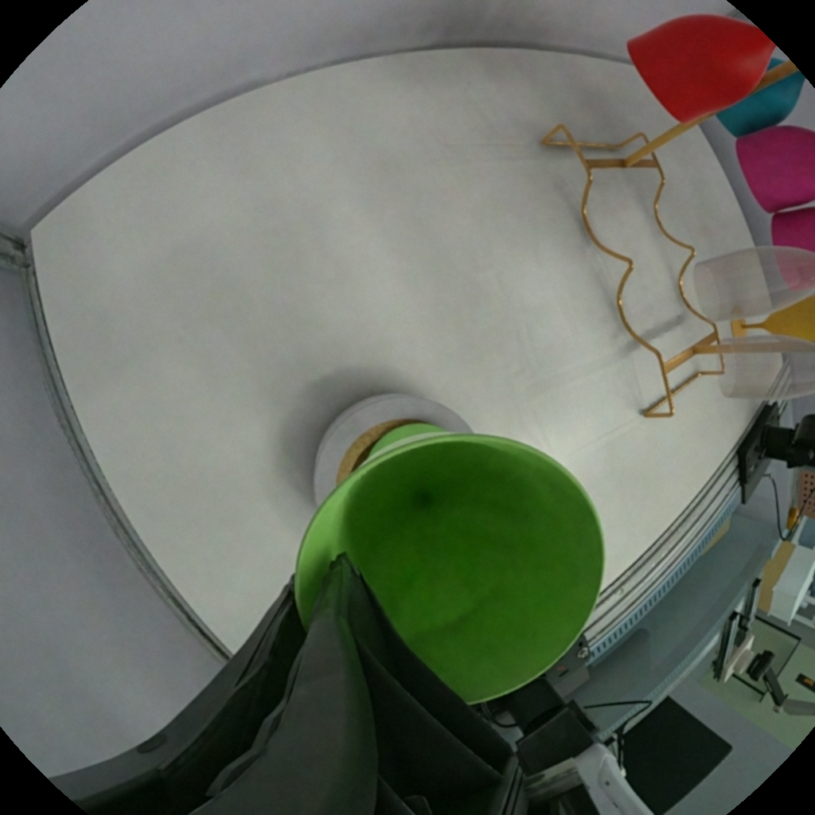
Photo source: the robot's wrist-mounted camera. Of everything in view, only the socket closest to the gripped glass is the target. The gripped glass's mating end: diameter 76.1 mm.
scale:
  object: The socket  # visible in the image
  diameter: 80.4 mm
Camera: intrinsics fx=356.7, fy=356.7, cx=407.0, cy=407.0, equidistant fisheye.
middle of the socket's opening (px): (404, 486)
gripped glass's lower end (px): (418, 477)
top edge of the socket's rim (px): (404, 431)
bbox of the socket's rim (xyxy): [348, 431, 456, 536]
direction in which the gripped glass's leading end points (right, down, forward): [-0.04, 0.01, 1.00]
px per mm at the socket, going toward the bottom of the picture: 1.3
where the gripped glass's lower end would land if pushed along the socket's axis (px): (415, 474)
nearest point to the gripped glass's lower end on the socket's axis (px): (407, 489)
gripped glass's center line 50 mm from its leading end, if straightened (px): (441, 500)
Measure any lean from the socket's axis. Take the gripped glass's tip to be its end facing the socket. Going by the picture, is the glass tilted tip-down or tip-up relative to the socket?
tip-down
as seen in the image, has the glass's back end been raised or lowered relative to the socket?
it's been raised.
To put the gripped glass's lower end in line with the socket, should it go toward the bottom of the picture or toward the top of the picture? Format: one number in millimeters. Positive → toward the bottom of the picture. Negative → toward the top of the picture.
8.3
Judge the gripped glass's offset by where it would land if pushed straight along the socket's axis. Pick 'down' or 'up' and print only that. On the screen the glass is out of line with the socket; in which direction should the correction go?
down
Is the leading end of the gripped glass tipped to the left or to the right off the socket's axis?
right
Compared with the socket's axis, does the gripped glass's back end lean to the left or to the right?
left
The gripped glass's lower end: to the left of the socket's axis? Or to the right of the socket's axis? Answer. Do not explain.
right
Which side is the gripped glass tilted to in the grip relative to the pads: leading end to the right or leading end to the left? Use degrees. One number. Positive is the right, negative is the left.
-2
